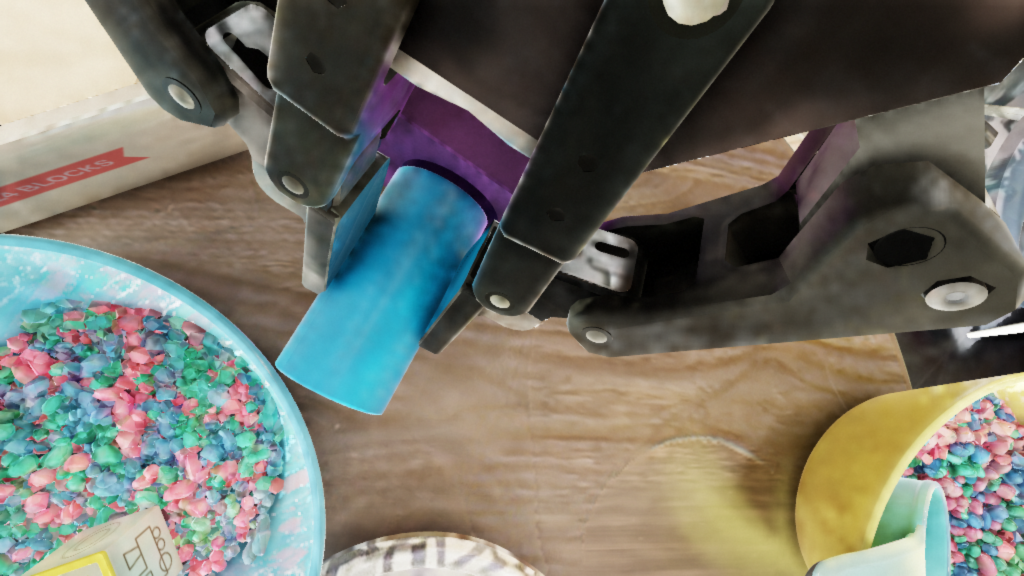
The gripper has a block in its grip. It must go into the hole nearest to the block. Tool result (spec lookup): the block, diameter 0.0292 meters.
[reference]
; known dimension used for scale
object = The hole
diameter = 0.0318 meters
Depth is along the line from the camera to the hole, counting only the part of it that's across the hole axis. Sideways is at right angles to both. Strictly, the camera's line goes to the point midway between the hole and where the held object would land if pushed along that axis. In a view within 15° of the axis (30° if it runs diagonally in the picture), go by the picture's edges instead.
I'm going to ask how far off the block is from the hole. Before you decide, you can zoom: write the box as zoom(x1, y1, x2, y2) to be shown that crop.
zoom(220, 90, 650, 520)
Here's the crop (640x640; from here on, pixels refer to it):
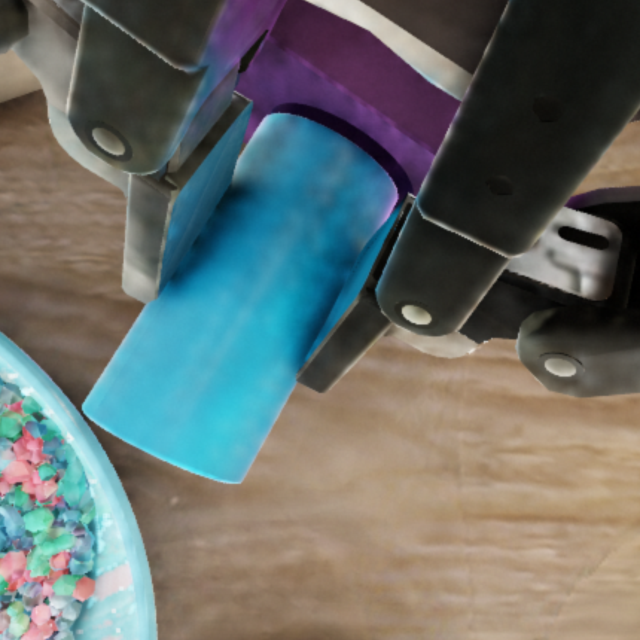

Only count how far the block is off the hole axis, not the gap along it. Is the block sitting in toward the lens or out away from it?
in

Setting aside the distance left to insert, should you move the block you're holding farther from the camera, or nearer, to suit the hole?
Farther

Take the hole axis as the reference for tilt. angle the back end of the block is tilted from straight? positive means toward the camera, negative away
-2.6°

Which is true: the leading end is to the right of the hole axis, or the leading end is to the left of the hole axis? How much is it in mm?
Left, 1 mm

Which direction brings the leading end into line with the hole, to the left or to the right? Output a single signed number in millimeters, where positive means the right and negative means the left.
+1
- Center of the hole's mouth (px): (341, 159)
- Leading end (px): (331, 161)
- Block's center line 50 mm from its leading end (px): (194, 394)
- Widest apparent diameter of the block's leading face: 157 px
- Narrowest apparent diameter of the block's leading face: 51 px
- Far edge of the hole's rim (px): (326, 183)
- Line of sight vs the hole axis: 67.2°
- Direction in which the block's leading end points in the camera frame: [0.44, -0.86, 0.24]
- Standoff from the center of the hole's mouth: 2 mm
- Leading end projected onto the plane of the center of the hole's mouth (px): (338, 151)
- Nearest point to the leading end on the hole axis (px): (335, 169)
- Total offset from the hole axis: 3 mm
